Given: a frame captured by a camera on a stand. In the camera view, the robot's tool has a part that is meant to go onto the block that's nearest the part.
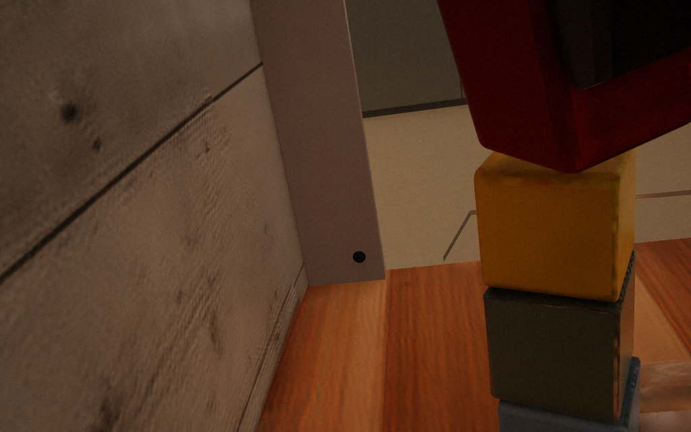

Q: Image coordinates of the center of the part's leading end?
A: (580, 101)
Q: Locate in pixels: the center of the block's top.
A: (556, 150)
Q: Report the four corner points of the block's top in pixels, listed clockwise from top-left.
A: (508, 130), (637, 130), (618, 176), (471, 171)
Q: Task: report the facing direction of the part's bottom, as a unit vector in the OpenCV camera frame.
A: [0.36, 0.69, 0.63]
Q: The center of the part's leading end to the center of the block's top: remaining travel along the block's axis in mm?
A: 14 mm
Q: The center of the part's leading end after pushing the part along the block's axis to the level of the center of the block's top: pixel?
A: (581, 169)
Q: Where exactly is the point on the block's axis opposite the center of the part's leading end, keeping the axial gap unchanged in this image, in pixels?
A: (554, 88)
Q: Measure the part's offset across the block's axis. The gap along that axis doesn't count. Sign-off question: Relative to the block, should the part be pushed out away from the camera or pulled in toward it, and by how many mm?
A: Out away from the camera, 12 mm
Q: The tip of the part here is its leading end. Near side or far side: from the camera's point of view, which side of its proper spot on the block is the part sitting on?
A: Near side
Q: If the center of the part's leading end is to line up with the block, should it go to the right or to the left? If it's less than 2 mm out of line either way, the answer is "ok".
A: left
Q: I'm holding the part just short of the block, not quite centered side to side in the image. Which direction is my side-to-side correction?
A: Leftward.
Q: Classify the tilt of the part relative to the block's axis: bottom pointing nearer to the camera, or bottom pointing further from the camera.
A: further
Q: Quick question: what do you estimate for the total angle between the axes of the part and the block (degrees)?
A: 22 deg
